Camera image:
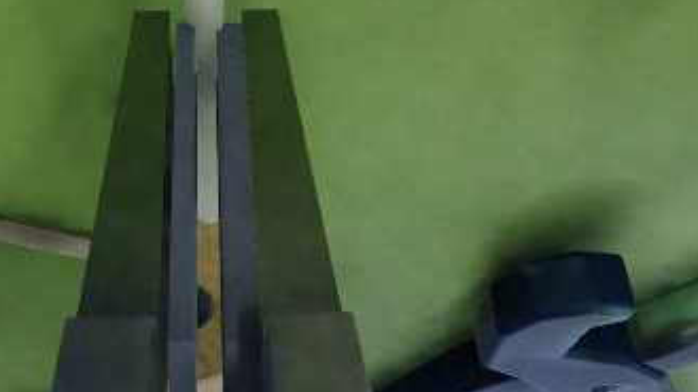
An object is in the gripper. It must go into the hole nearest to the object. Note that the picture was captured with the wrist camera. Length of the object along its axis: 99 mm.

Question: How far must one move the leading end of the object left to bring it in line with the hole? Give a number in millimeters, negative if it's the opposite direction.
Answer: 4.3
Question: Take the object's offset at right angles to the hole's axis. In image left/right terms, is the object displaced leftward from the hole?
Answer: No
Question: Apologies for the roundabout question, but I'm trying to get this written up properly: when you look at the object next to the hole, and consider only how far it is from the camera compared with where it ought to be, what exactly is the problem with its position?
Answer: It's too far from the camera
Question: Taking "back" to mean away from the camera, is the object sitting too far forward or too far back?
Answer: too far back
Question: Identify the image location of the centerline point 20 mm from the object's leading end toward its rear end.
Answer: (207, 140)
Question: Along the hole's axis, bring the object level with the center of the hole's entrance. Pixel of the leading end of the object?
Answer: (212, 267)
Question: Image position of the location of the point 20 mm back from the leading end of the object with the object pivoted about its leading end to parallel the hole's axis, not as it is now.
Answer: (204, 139)
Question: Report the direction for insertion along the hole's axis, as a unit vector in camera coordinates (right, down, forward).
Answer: [0.02, 0.66, 0.75]
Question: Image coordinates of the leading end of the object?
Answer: (209, 212)
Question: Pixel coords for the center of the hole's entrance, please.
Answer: (189, 307)
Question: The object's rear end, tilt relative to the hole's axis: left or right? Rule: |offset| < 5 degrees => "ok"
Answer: ok
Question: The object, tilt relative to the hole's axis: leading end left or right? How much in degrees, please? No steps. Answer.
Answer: 1 degree left
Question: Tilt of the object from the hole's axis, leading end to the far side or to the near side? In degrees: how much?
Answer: 1 degree to the far side
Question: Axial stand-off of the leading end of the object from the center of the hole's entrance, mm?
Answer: 18.2 mm
